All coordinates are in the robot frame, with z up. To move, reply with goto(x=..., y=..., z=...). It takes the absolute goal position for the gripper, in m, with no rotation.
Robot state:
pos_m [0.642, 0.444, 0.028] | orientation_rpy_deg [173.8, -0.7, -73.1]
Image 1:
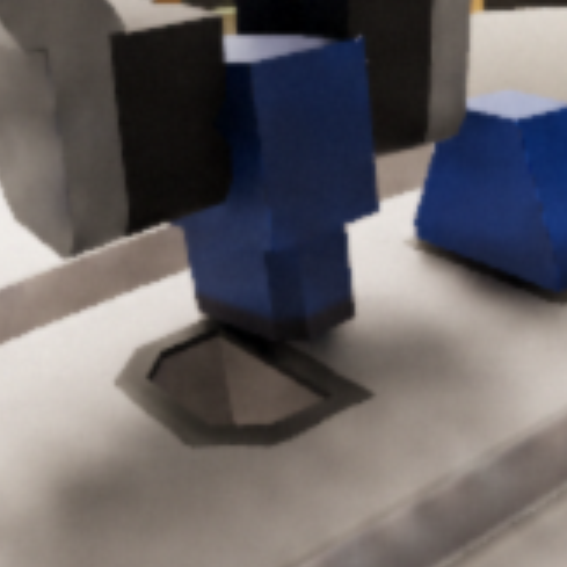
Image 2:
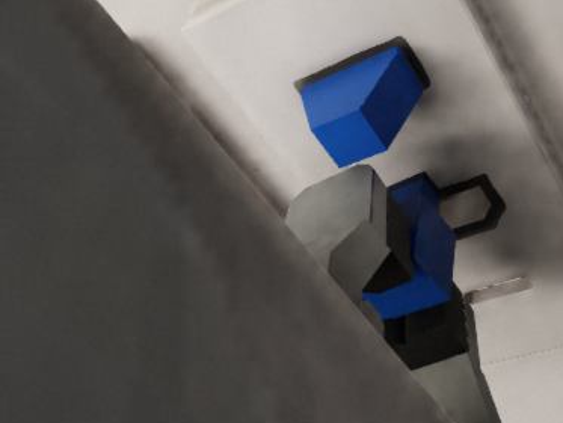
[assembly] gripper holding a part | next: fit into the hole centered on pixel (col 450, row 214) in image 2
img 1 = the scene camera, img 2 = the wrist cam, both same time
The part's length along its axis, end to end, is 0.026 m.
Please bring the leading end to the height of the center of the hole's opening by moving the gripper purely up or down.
goto(x=0.642, y=0.444, z=0.027)
